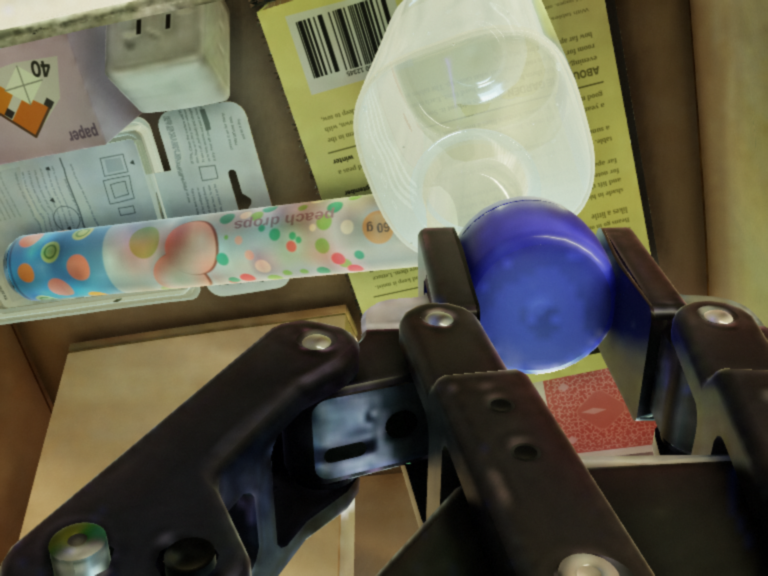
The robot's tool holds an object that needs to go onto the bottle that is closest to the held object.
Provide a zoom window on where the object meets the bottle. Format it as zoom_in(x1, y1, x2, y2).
zoom_in(350, 60, 680, 390)
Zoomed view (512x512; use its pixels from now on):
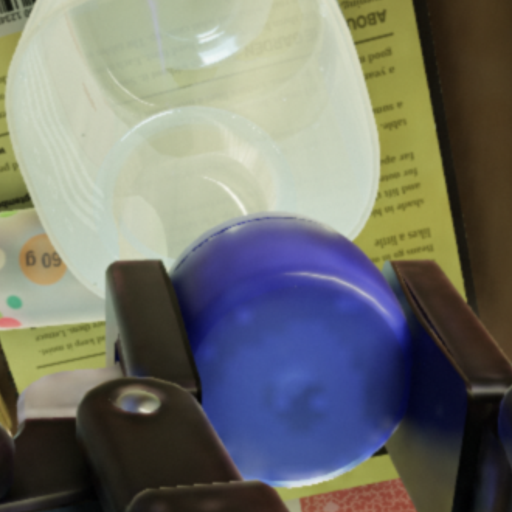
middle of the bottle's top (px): (193, 251)
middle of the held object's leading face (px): (263, 311)
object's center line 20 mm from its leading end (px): (293, 380)
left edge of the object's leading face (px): (154, 323)
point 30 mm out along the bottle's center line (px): (194, 343)
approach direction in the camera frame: [0.09, -0.47, 0.88]
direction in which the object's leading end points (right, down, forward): [-0.03, -0.43, 0.90]
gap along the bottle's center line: 28 mm
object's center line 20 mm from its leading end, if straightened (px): (271, 387)
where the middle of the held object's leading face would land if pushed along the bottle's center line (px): (254, 228)

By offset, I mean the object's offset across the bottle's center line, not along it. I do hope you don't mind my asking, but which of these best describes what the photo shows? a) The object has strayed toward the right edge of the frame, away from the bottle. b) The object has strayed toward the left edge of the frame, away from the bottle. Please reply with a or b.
a

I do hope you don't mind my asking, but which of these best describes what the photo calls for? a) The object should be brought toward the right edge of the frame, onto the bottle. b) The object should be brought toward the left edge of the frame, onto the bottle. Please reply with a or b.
b

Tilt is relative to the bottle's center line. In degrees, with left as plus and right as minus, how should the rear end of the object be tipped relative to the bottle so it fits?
+7°

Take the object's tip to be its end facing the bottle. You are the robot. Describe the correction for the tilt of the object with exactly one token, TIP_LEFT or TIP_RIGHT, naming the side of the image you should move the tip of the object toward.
TIP_RIGHT

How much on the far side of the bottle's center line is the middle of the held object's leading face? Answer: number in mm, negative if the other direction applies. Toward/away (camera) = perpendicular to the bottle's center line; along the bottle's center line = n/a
-3

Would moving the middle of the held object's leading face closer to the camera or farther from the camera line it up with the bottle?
farther

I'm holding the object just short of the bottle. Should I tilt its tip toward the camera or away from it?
Toward the camera.

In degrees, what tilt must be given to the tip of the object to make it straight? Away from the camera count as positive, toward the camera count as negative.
-2°
